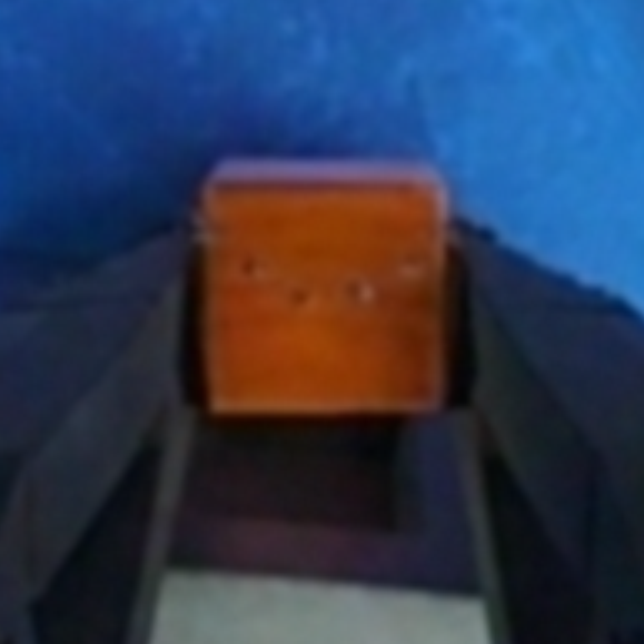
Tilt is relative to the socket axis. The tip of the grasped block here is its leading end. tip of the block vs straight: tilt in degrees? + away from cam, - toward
-25°

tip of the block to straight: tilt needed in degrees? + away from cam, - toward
+25°

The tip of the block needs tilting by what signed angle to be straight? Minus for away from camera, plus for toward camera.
-25°

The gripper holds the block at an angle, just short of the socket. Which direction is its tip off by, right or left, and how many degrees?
Right, 11 degrees
